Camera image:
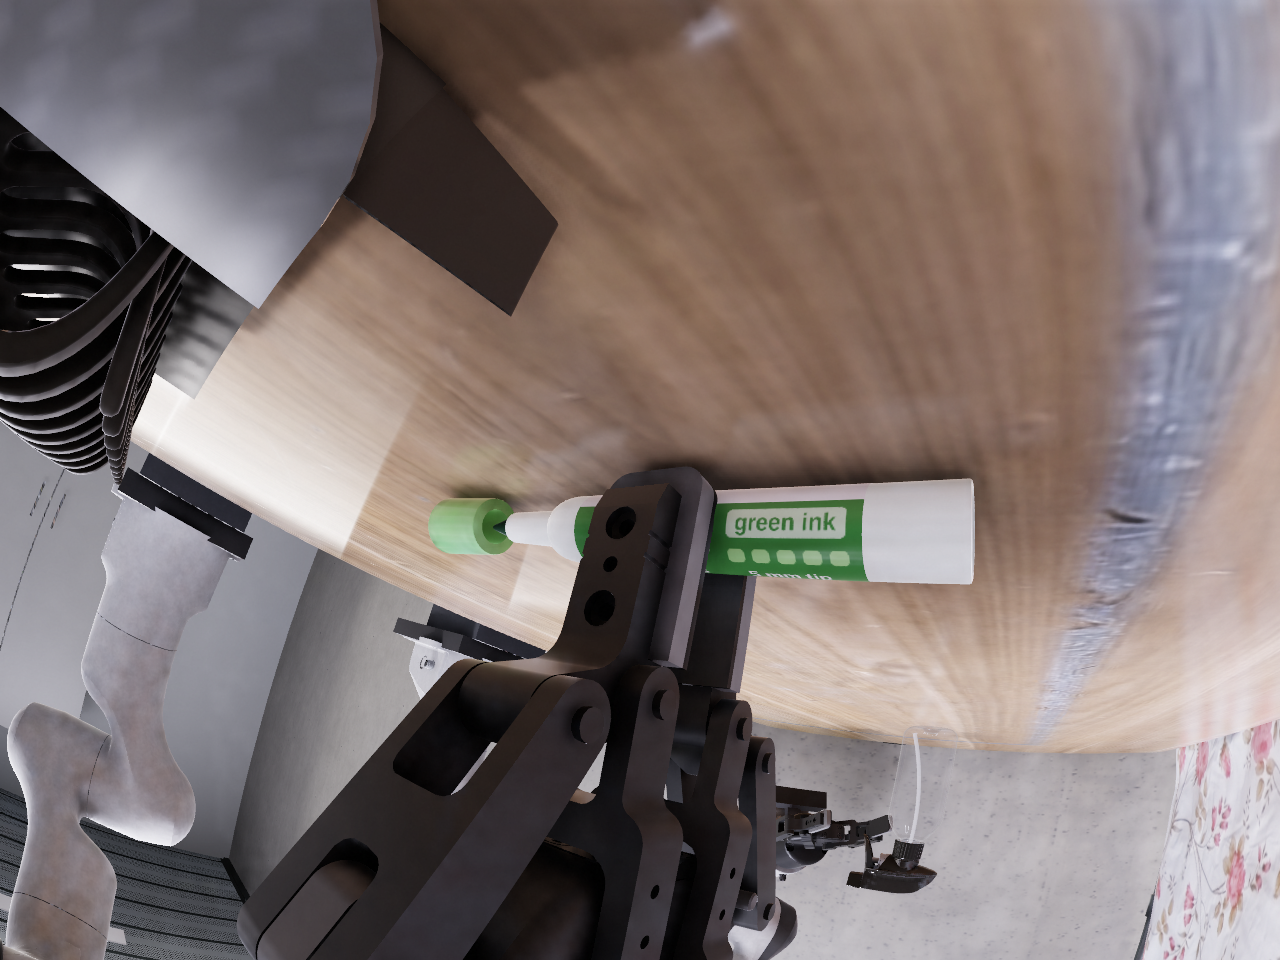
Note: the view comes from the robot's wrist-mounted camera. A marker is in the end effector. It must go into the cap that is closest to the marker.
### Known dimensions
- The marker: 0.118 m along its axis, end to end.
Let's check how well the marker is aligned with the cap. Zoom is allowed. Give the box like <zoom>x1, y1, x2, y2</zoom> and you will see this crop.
<zoom>430, 450, 570, 590</zoom>
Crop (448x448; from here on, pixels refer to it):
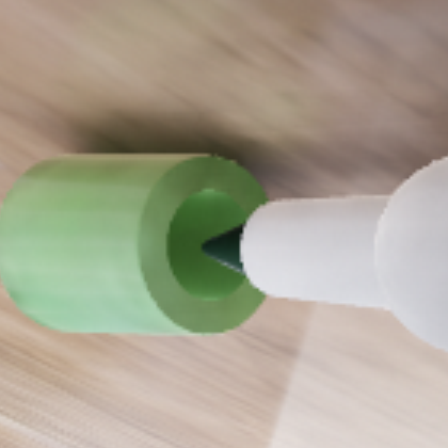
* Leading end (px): [214, 247]
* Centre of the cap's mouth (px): [210, 245]
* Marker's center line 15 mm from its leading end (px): [335, 251]
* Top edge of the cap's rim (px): [211, 189]
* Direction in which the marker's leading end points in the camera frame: [-0.82, 0.04, 0.57]
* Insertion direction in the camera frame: [-0.79, 0.05, 0.61]
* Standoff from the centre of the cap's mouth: 1 mm
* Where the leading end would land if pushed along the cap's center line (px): [207, 247]
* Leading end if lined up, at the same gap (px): [218, 245]
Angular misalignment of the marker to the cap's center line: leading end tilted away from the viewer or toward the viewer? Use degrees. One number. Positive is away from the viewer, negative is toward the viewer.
-3
